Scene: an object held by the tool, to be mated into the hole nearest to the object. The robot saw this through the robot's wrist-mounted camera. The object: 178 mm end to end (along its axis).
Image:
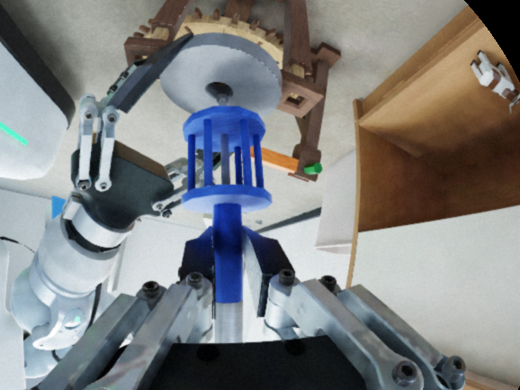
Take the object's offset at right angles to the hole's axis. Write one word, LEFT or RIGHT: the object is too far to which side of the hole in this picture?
RIGHT
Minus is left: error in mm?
3 mm
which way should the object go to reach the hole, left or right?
left
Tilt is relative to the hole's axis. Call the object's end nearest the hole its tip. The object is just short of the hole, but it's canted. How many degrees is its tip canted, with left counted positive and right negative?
+12°
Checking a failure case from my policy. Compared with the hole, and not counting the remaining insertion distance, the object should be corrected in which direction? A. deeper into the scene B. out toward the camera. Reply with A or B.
B
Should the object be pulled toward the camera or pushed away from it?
pulled
